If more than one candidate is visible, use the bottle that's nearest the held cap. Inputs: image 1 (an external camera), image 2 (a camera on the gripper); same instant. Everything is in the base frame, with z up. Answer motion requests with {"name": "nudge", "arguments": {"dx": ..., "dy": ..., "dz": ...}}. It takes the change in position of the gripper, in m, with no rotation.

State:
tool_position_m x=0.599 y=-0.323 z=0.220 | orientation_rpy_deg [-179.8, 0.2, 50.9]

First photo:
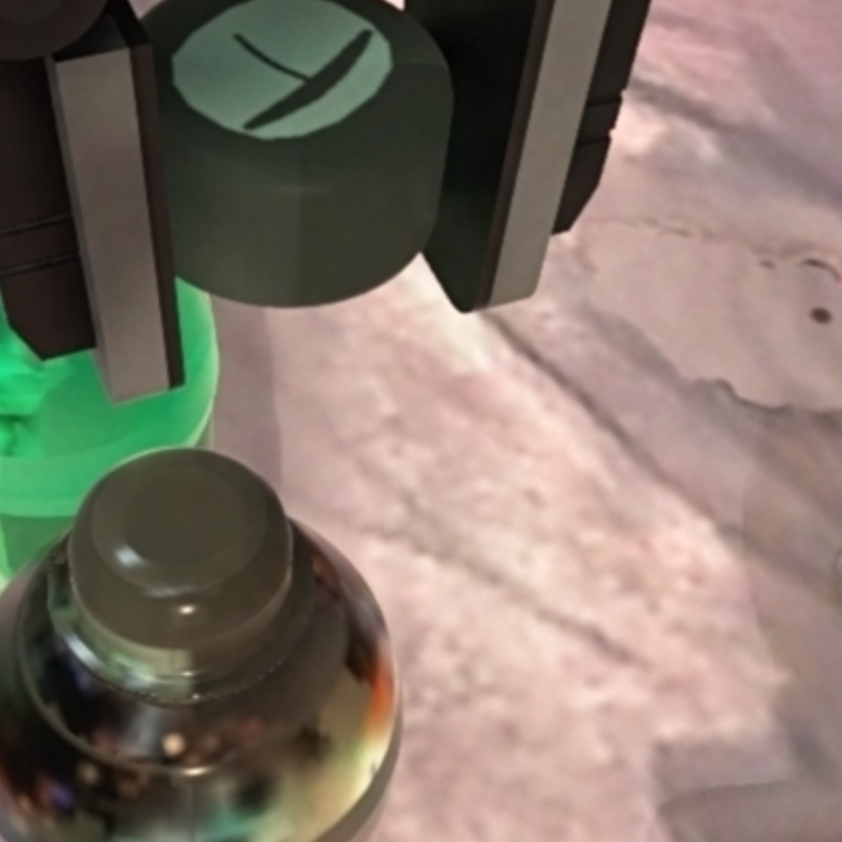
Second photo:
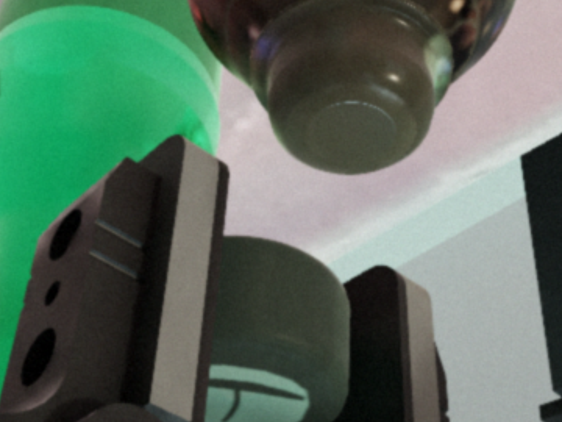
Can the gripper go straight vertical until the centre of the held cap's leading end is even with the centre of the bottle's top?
{"name": "nudge", "arguments": {"dx": 0.000, "dy": 0.000, "dz": -0.035}}
